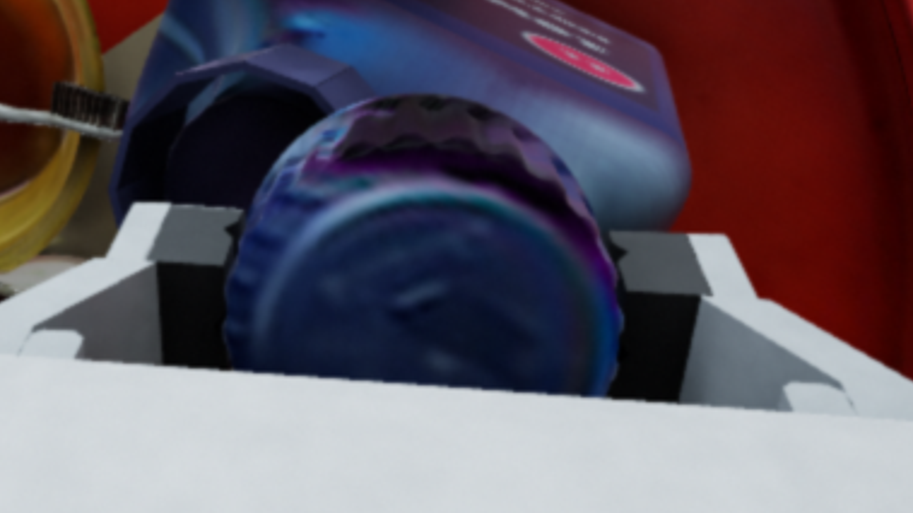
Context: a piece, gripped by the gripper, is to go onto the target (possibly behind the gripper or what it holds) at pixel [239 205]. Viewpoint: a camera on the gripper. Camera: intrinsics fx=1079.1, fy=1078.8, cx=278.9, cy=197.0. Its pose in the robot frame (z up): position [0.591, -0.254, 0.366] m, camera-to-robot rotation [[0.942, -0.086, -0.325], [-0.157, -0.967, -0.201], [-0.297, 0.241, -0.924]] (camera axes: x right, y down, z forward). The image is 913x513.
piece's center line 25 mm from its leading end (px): [418, 332]
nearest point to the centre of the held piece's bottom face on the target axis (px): [228, 214]

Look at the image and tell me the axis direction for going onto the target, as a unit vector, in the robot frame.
[0.00, 0.00, -1.00]
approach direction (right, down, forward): [0.30, -0.24, 0.92]

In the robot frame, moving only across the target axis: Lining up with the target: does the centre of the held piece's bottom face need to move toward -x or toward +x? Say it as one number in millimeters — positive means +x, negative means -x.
-26.2

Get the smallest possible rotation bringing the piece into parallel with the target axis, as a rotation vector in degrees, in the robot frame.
[0, -11, 0]
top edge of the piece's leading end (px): [423, 92]

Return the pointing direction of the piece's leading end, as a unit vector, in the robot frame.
[-0.18, 0.01, -0.98]
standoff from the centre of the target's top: 5.0 mm

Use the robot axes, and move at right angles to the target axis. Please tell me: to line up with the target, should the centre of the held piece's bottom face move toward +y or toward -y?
+y

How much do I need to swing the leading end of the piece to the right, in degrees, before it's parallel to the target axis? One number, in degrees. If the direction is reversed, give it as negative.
+11

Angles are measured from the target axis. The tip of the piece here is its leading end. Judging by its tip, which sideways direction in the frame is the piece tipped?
Left
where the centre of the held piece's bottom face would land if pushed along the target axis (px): [423, 258]

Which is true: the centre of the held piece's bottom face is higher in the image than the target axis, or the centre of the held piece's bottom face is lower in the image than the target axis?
lower
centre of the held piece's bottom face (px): [417, 268]

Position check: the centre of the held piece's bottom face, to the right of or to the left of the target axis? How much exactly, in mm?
right, 27.5 mm

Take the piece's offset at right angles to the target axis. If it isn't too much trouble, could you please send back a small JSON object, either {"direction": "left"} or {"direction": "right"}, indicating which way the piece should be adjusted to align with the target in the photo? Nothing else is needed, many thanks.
{"direction": "left"}
